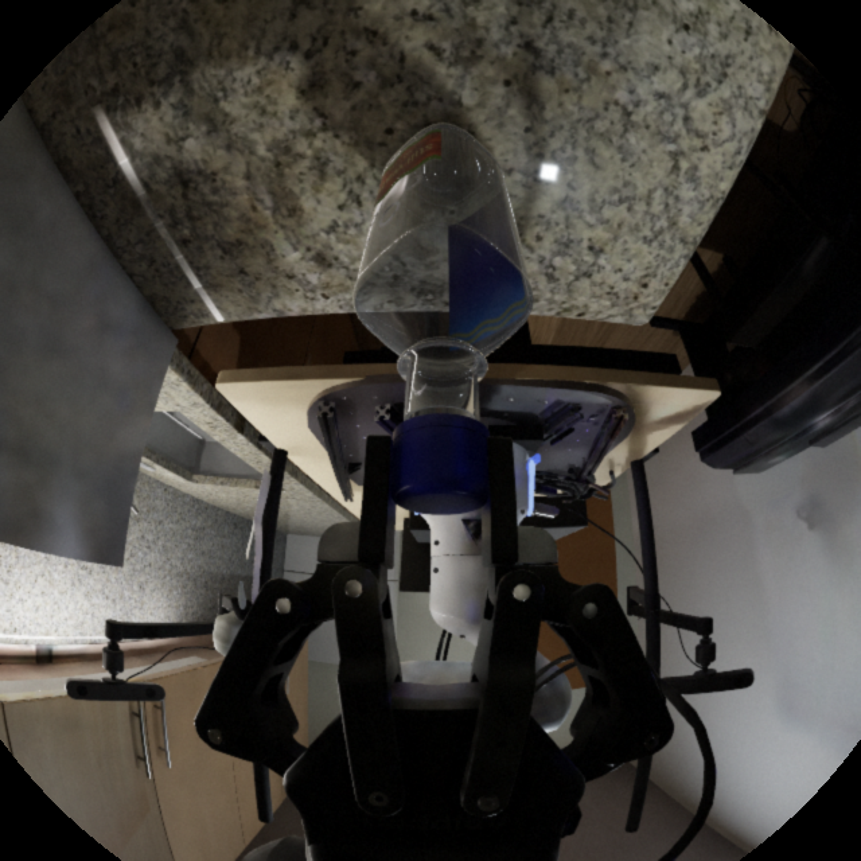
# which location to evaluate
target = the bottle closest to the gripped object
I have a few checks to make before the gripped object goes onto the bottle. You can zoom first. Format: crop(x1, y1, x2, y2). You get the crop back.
crop(340, 350, 540, 550)
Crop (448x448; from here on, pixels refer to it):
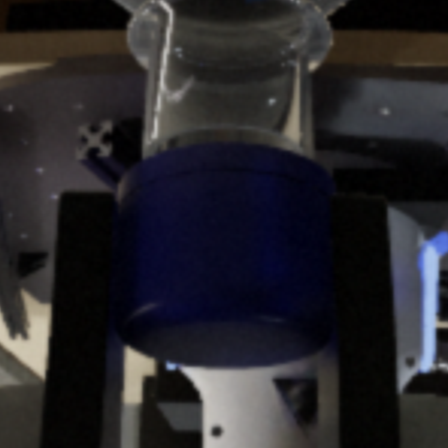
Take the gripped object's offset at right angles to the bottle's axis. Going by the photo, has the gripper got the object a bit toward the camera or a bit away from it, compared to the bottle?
A bit toward the camera, 3.4 mm.
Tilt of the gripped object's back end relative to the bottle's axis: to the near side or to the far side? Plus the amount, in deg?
Near side, 4°
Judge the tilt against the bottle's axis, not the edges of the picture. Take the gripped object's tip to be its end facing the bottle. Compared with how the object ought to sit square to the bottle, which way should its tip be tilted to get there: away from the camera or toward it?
Toward it
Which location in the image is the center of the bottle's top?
(227, 160)
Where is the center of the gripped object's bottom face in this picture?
(227, 194)
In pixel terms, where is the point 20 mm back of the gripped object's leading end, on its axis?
(226, 331)
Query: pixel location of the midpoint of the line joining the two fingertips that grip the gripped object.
(226, 220)
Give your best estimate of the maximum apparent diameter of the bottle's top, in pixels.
171 px
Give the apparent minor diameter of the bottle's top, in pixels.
71 px
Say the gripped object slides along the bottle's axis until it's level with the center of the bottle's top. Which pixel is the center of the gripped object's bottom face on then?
(228, 150)
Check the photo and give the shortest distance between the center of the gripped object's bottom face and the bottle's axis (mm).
3.4 mm
